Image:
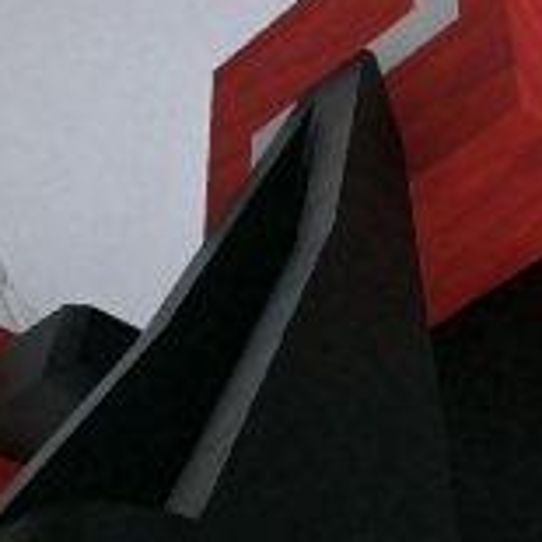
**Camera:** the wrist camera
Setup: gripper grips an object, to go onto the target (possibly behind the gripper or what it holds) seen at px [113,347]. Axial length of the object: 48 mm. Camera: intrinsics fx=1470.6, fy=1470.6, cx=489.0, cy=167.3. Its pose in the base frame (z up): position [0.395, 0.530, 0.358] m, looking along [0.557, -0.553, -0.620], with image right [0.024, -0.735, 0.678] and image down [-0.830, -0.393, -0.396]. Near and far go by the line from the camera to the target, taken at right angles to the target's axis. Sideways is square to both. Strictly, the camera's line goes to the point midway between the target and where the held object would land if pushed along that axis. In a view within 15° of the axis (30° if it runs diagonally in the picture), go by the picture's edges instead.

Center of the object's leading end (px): (267, 225)
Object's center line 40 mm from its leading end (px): (508, 48)
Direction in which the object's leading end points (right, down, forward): [-0.72, 0.50, 0.48]
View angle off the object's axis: 53°
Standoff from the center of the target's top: 30 mm
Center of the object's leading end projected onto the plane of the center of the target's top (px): (135, 309)
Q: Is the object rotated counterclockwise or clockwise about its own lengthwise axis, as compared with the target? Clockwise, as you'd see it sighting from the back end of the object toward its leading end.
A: Counterclockwise
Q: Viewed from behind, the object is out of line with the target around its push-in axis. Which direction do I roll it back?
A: Clockwise
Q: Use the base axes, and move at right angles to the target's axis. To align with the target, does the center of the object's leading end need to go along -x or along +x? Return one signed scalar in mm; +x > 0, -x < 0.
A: -6
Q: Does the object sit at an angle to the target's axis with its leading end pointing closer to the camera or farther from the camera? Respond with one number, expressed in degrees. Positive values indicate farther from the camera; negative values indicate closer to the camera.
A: -9
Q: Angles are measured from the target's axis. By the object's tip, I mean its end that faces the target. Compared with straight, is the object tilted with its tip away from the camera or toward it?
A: It's tilted with its tip toward the camera.
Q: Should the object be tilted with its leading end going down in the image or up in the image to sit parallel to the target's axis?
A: Up
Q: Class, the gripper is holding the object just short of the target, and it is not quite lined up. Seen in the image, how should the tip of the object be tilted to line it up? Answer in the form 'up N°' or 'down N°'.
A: up 3°
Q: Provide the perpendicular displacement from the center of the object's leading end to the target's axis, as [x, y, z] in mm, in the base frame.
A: [-6.4, 2.1, 0.0]
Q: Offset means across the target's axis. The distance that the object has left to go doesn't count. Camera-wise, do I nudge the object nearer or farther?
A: nearer
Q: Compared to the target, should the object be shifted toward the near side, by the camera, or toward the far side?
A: Toward the near side, 6 mm.
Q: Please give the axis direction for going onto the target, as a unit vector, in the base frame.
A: [0.00, 0.00, -1.00]
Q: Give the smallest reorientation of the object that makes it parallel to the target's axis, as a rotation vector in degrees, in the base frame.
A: [-4, -9, 0]
